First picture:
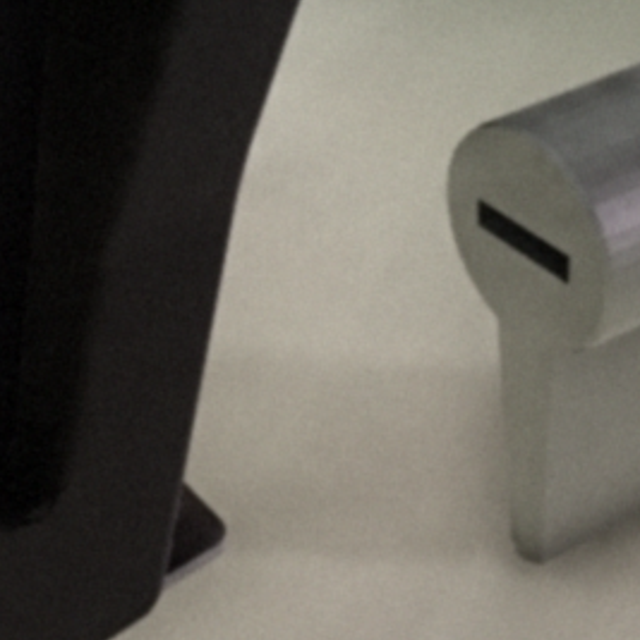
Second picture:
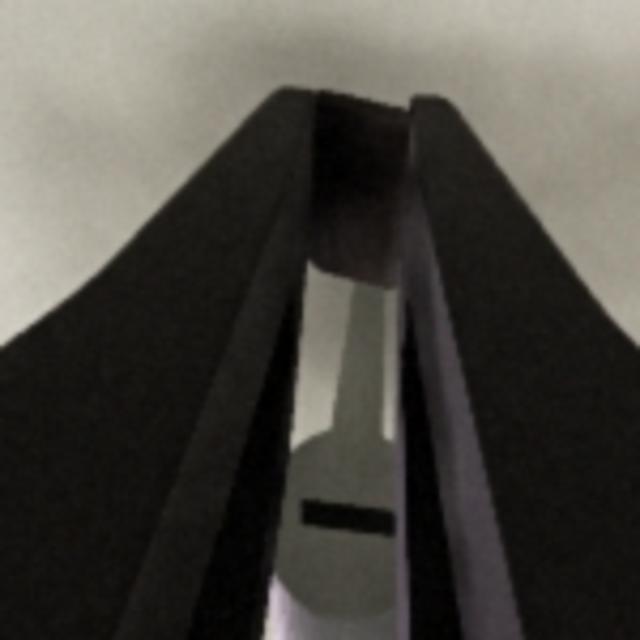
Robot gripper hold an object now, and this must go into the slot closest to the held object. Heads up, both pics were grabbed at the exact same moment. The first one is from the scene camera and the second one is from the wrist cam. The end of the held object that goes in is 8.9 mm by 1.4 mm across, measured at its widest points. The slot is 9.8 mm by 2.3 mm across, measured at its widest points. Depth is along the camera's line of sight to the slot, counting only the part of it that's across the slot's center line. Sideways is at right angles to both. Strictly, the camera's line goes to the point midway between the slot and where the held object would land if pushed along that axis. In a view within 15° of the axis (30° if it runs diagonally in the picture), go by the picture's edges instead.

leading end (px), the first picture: [198, 498]
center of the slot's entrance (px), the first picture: [522, 240]
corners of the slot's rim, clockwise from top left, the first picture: [478, 197], [569, 256], [568, 284], [478, 225]
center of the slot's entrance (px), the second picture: [348, 517]
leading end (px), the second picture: [355, 275]
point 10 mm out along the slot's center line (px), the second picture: [349, 475]
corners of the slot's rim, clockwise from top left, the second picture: [300, 498], [399, 511], [397, 537], [297, 524]
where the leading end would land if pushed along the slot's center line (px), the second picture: [352, 419]
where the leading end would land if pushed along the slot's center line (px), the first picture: [526, 351]

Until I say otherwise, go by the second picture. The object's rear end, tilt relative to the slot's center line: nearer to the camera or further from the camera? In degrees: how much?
7 deg further

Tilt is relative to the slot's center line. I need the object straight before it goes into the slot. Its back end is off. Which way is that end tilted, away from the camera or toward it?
Away from the camera.

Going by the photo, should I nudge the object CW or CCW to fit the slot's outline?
Nudge it 13° CCW.

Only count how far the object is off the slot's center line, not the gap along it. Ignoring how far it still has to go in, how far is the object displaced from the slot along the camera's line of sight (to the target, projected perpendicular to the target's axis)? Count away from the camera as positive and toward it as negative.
+9.3 mm

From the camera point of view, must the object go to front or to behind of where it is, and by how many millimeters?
To front, 9.3 mm

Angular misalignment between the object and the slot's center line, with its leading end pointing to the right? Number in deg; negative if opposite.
0
